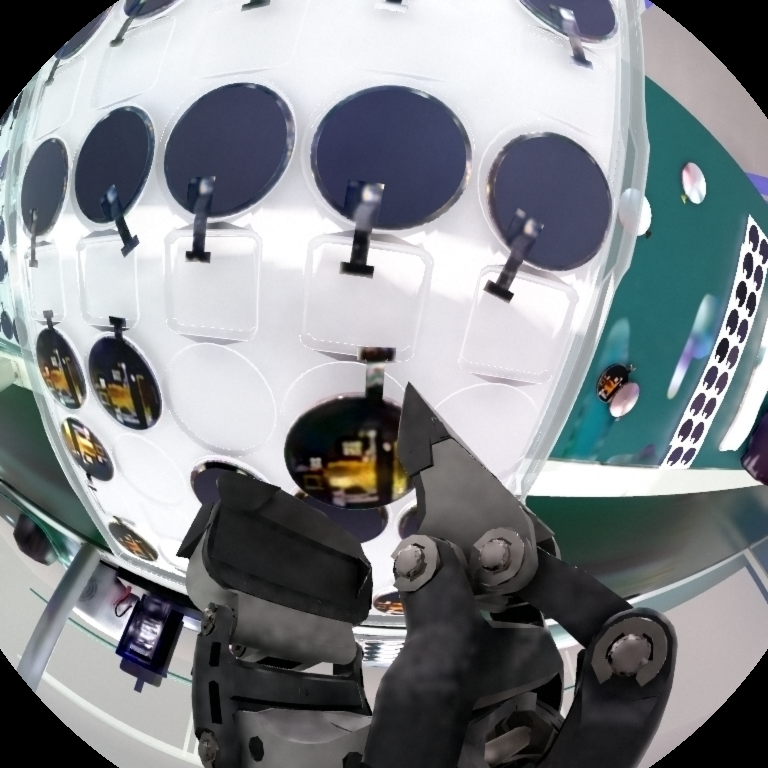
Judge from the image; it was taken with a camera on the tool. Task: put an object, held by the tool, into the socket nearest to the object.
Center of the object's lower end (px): (357, 455)
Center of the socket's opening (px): (347, 426)
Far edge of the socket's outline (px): (341, 475)
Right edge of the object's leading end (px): (427, 460)
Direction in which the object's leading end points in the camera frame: [-0.07, -0.44, 0.89]
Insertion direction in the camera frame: [0.00, -0.46, 0.89]
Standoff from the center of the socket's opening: 15.8 mm
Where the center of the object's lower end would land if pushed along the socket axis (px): (360, 426)

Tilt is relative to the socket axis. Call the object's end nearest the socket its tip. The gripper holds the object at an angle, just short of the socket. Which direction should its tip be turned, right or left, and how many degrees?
Right, 4 degrees

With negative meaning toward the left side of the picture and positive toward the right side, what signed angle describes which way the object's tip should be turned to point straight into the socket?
+4°
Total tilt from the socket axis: 4 degrees
